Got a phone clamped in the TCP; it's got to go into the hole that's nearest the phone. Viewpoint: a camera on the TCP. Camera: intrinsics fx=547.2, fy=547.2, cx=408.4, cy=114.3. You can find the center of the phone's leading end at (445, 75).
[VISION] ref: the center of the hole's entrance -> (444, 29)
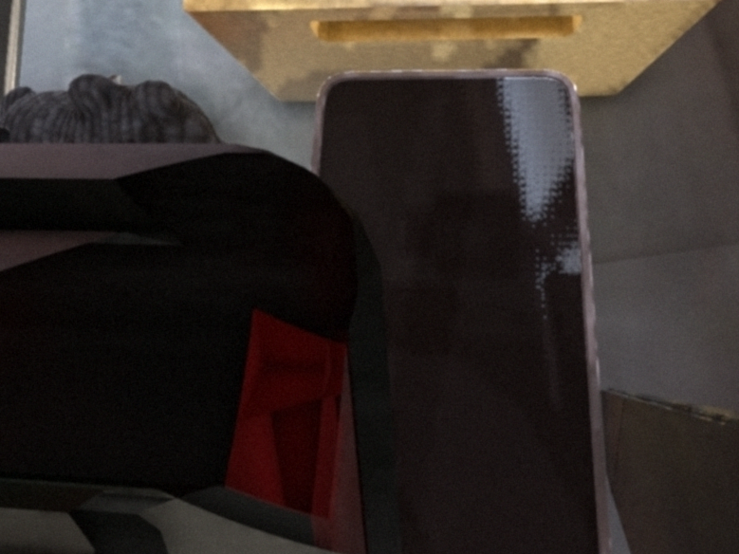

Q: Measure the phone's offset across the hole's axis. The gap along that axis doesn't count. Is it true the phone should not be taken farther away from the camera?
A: Yes

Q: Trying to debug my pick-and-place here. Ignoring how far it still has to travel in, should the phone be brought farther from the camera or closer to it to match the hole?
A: Closer

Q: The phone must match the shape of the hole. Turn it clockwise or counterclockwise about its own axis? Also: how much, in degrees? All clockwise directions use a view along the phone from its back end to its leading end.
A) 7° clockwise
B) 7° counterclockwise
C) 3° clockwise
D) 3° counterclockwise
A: C

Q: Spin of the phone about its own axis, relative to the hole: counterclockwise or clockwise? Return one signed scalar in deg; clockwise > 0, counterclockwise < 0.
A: -3

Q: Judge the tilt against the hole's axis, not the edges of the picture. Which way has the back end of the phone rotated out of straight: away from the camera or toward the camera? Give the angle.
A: Toward the camera, 4°

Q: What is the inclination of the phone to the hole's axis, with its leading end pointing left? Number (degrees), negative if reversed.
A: -1

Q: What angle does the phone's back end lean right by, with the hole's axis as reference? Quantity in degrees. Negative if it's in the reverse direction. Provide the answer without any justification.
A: -1
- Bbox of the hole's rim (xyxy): [308, 15, 584, 42]
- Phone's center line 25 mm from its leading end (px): (444, 167)
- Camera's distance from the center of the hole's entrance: 14.9 cm
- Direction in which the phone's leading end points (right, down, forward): [0.03, -0.95, 0.31]
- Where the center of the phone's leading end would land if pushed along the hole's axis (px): (444, 32)
